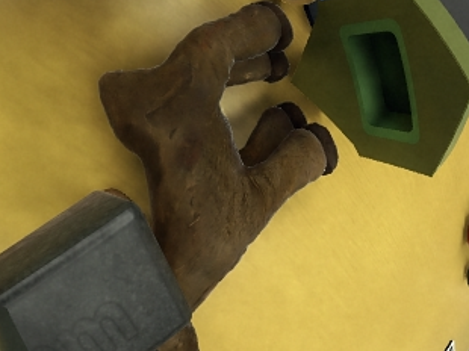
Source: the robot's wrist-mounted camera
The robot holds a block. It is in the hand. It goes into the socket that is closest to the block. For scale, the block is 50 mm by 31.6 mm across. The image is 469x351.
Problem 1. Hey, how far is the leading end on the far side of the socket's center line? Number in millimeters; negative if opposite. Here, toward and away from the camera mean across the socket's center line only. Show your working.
Leading end at [149, 252], socket at [381, 82]
Gap along the axis ≈ 150.7 mm
Pushed straight in, it lands at [395, 99]
Its miss has a component of 3.8 px towards the camera
Scale that way ≈ 1.37 px/mm
Offset = 3.8 / 1.37 = 2.8 mm
Answer: -2.8
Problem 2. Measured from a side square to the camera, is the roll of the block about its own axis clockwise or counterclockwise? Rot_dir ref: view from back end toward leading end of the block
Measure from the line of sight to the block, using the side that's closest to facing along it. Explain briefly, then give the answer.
Across its leading end, its midline runs from [117, 192] to [174, 300]
Square to the camera, that would run from [108, 196] to [190, 308]
So it's rolled about 32° clockwise
Answer: clockwise
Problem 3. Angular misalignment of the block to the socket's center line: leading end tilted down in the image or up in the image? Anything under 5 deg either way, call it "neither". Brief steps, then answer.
Leading end at [149, 252]
30 mm back along its center line: [76, 304]
If it were straight, that would be at [70, 291]
The difference has a component of 13.0 px down in the image
At about 2.96 px/mm, that's 13.0 / 2.96 = 4.4 mm
Its back end leans asin(4.4 / 30) = 8° that way, so its leading end points up in the image
Answer: up
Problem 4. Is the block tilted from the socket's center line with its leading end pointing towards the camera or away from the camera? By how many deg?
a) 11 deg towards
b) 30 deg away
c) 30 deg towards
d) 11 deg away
d
